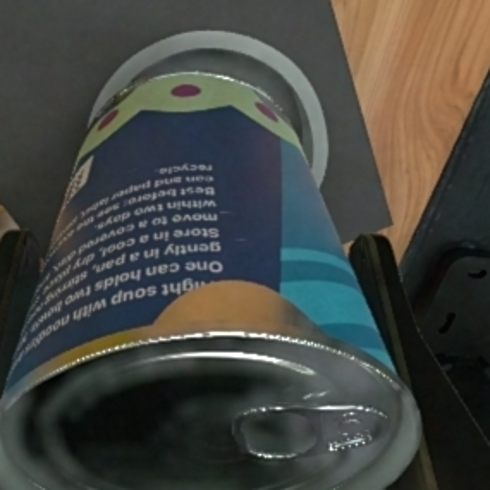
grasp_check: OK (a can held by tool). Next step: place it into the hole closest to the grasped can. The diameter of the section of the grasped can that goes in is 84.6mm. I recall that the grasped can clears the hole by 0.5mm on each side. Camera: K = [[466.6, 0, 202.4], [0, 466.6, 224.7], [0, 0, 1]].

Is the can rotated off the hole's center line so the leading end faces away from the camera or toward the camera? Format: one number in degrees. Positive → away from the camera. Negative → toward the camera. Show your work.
Leading end at (191, 173)
50 mm back along its center line: (196, 261)
If it were straight, that would be at (197, 238)
The difference has a component of 24.6 px away from the camera
At about 2.83 px/mm, that's 24.6 / 2.83 = 8.7 mm
Its rear end leans asin(8.7 / 50) = 10° that way, so its leading end points toward the camera
=> -10
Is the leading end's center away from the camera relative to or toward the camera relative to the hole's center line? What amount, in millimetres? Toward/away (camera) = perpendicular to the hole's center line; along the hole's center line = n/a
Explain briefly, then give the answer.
Leading end at (191, 173), hole at (208, 160)
Gap along the axis ≈ 8.6 mm
Pushed straight in, it lands at (191, 165)
Its miss has a component of 2.1 px away from the camera
Scale that way ≈ 2.32 px/mm
Offset = 2.1 / 2.32 = 0.9 mm
=> Away, 0.9 mm
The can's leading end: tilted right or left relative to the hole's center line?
Right
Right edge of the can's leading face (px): (300, 160)
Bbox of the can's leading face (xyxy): [82, 67, 297, 253]
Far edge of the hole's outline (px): (219, 250)
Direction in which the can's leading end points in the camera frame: [-0.05, -0.63, 0.78]
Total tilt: 10°
